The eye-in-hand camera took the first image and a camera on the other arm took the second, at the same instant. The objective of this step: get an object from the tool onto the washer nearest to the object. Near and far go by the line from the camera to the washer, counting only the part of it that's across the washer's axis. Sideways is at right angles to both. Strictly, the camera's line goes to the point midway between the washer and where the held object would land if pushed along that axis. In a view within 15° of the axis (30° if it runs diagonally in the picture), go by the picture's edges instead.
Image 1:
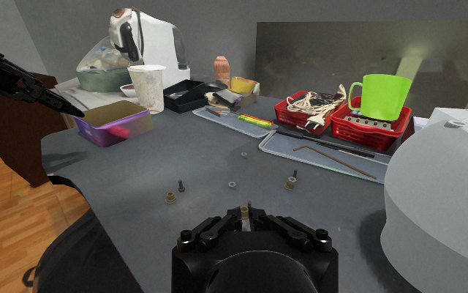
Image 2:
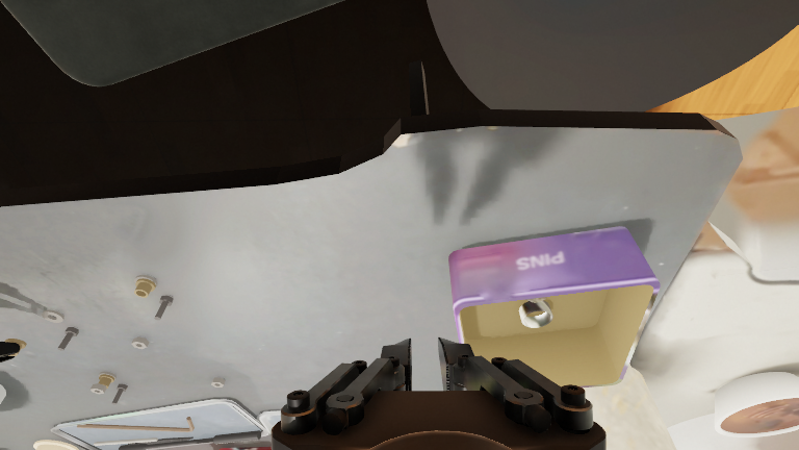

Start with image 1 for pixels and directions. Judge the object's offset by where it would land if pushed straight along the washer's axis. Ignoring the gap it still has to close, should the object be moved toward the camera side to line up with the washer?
No
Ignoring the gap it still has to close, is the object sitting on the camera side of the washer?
Yes
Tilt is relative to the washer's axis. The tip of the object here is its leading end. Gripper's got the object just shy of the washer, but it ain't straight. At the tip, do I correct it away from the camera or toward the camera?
Away
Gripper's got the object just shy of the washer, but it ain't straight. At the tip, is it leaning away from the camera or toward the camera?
Toward
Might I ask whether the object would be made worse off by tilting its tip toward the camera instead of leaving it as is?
Yes
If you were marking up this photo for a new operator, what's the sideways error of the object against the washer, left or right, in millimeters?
Right, 5 mm
